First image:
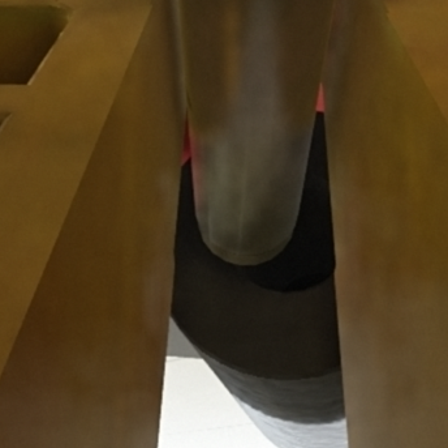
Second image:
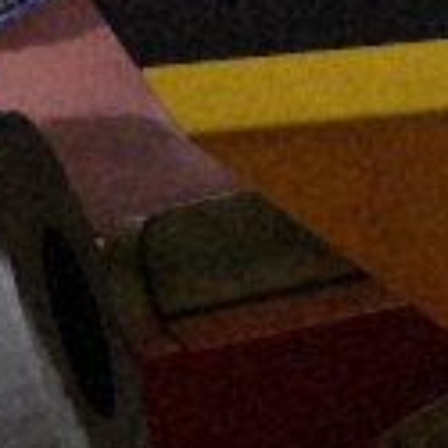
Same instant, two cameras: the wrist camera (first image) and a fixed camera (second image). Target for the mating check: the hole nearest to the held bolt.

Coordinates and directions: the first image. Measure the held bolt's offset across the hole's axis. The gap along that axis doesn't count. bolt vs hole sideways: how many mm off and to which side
4.2 mm, left
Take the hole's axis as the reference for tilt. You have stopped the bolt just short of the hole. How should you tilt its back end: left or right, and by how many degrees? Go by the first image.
Left, 10°
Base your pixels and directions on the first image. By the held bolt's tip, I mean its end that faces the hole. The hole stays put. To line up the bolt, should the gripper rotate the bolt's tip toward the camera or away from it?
Rotate the tip 5° toward the camera.
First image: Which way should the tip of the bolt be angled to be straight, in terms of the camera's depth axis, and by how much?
Toward the camera, 5°
